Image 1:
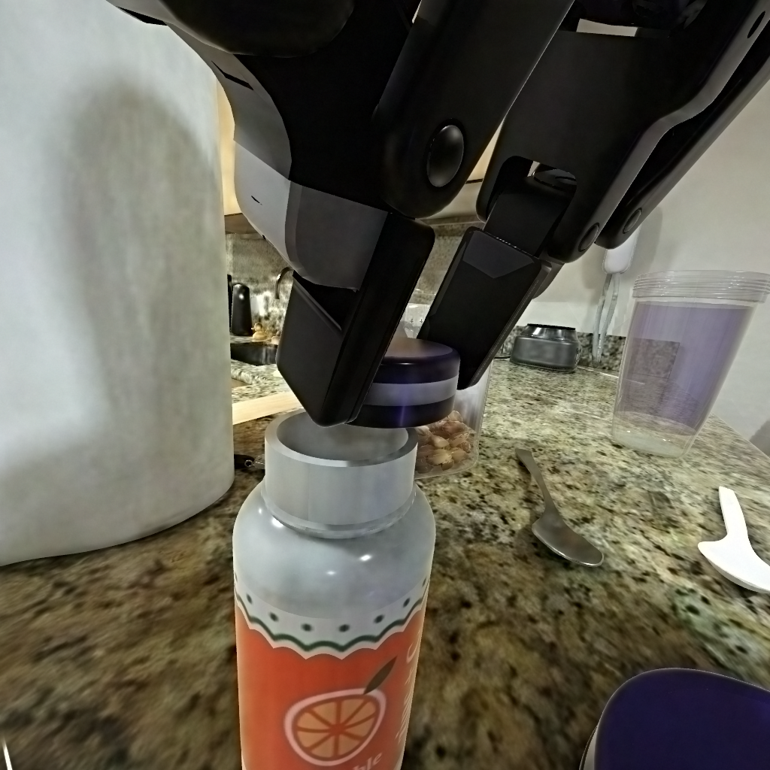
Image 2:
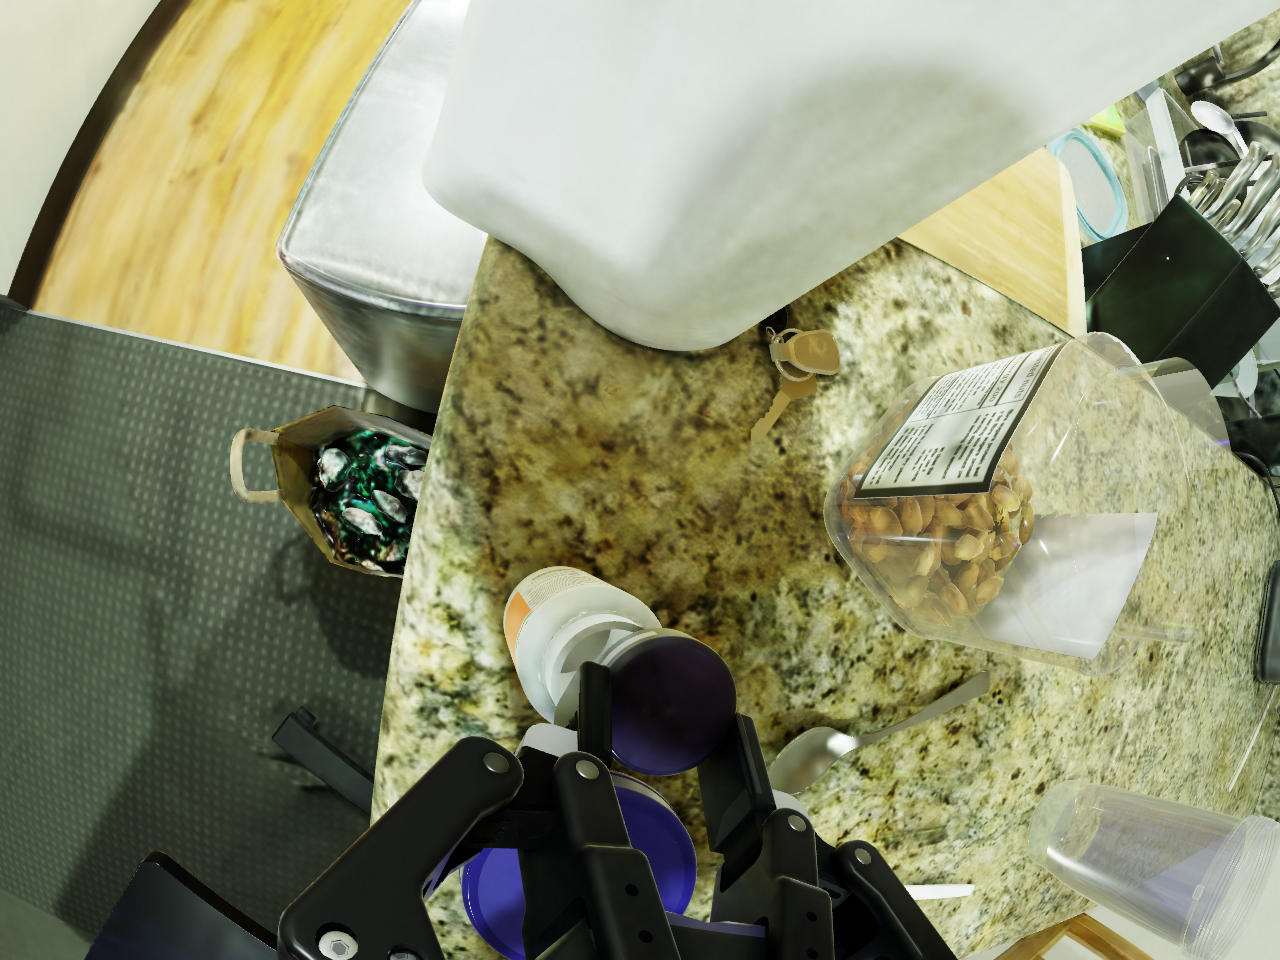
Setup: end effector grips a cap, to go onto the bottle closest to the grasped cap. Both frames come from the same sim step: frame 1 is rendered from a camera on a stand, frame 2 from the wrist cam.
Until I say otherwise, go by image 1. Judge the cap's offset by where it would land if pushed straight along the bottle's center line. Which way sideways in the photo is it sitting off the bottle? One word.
right

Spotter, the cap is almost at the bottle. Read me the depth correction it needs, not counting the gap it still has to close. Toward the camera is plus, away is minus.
+8.3 mm
